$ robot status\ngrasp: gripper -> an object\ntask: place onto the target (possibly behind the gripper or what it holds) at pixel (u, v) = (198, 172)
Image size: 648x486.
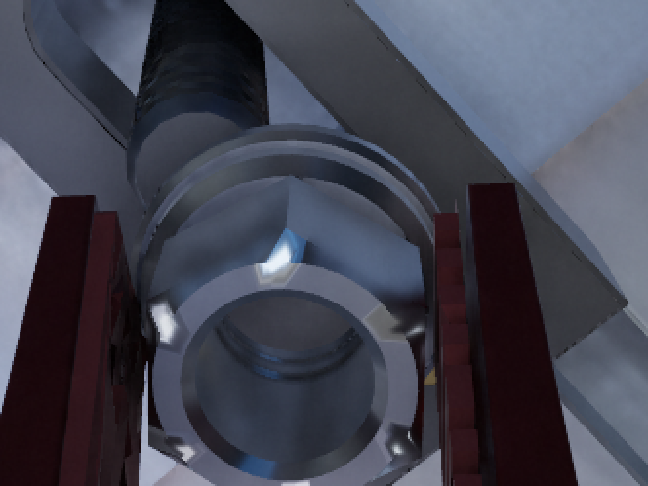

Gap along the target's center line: 0.0028 m
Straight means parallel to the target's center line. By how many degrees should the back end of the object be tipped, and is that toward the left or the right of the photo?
3.6°, toward the right.
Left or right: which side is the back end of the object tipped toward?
Left
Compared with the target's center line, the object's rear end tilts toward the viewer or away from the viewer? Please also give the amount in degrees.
Toward, 1.5 degrees
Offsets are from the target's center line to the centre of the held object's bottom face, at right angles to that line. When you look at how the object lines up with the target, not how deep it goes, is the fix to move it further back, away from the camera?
No
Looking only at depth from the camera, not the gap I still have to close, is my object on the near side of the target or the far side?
It's on the far side.
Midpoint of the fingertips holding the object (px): (285, 279)
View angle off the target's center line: 18.7 degrees
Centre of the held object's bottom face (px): (292, 279)
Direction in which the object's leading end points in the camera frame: [0.12, -0.26, 0.96]
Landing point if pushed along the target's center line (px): (291, 269)
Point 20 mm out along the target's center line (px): (193, 246)
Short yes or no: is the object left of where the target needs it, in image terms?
No
